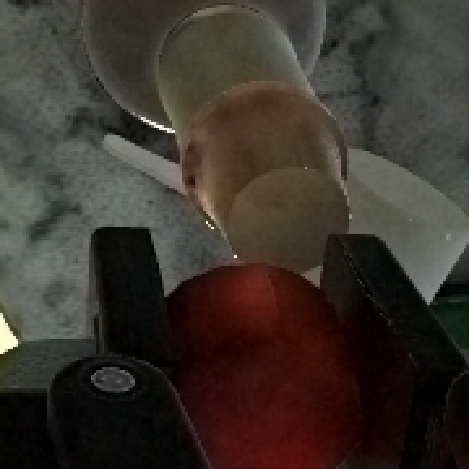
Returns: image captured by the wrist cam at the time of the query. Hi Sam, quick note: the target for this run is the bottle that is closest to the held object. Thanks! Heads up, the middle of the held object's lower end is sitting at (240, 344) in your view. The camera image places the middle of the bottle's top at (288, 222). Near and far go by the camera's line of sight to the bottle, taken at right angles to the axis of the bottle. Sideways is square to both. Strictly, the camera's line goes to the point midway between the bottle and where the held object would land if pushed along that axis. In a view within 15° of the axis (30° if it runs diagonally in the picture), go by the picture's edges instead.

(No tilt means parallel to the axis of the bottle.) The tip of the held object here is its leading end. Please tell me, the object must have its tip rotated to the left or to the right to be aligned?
To the left.

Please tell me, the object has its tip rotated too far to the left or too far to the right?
Too far to the right.

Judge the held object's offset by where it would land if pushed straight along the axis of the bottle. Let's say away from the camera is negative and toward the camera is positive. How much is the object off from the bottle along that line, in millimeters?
+4.9 mm

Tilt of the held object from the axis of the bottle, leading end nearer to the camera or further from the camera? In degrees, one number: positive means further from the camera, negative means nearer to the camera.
-6

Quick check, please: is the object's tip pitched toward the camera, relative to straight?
Yes

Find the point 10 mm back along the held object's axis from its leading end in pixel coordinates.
(252, 400)

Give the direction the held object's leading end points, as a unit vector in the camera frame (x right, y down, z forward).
[0.00, -0.51, 0.86]

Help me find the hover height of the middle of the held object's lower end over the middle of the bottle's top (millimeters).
32.4

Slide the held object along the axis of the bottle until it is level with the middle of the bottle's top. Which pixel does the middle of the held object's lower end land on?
(204, 219)
